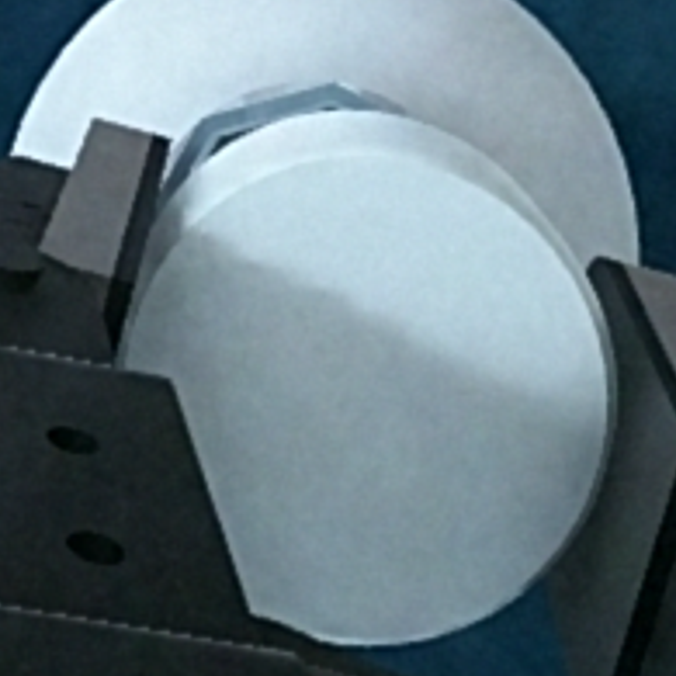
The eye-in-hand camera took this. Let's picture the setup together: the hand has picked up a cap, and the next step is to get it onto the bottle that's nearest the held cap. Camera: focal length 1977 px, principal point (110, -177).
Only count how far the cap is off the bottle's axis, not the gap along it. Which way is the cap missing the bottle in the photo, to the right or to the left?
It's missing it to the right.
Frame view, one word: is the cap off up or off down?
down
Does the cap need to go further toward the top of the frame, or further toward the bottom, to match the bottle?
Further toward the top
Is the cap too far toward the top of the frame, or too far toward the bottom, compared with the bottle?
Too far toward the bottom
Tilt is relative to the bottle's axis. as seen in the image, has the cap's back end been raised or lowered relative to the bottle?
it's been lowered.
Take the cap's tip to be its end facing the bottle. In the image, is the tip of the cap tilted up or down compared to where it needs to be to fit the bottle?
up
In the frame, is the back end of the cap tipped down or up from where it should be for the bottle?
down
